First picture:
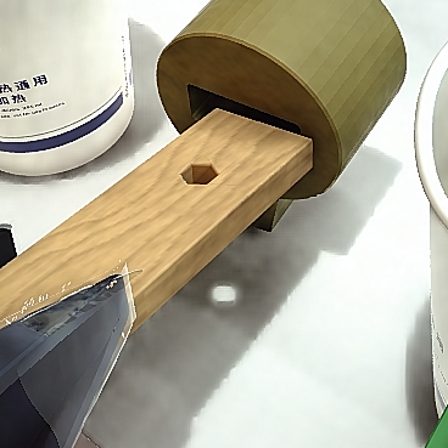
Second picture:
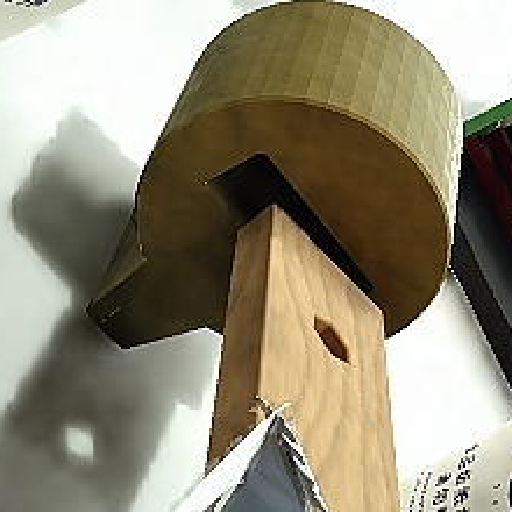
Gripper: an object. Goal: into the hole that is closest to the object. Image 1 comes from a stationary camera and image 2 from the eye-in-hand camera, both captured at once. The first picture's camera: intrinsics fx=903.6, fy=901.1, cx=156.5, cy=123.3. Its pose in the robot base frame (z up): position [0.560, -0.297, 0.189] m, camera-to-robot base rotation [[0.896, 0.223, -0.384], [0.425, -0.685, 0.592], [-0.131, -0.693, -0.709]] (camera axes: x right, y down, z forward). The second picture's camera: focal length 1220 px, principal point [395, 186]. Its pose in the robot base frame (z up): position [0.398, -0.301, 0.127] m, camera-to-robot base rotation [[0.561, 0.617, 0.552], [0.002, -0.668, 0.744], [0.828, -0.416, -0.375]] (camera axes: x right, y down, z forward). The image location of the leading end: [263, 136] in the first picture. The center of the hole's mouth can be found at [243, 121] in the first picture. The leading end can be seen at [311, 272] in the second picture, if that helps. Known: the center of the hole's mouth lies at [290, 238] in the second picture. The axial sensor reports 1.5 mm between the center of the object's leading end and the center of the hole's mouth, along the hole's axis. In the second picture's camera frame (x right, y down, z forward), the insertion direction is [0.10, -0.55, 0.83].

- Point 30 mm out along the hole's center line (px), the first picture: [169, 211]
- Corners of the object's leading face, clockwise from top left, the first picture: [216, 106], [313, 137], [313, 168], [217, 135]
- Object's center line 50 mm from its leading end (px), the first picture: [118, 256]
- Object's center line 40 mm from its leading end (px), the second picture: [309, 423]
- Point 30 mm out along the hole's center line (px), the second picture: [253, 369]
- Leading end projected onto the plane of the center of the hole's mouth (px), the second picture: [312, 267]
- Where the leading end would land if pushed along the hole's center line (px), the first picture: [266, 132]
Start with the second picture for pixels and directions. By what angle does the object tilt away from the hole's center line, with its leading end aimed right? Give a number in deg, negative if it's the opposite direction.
-6
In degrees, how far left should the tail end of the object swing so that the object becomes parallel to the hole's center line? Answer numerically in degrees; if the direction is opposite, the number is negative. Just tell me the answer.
6
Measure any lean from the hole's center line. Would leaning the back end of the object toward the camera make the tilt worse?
Yes
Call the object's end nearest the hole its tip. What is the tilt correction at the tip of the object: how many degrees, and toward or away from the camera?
12° toward the camera
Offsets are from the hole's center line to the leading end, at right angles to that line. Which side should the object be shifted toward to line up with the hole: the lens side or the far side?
the lens side
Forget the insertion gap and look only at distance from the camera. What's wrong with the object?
Too far from the camera.
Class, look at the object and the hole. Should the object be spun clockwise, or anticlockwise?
clockwise
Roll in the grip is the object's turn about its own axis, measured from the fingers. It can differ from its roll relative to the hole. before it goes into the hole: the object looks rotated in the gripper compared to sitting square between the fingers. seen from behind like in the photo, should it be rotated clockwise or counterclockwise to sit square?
counterclockwise
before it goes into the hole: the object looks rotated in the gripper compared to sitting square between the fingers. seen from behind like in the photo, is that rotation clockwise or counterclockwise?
clockwise
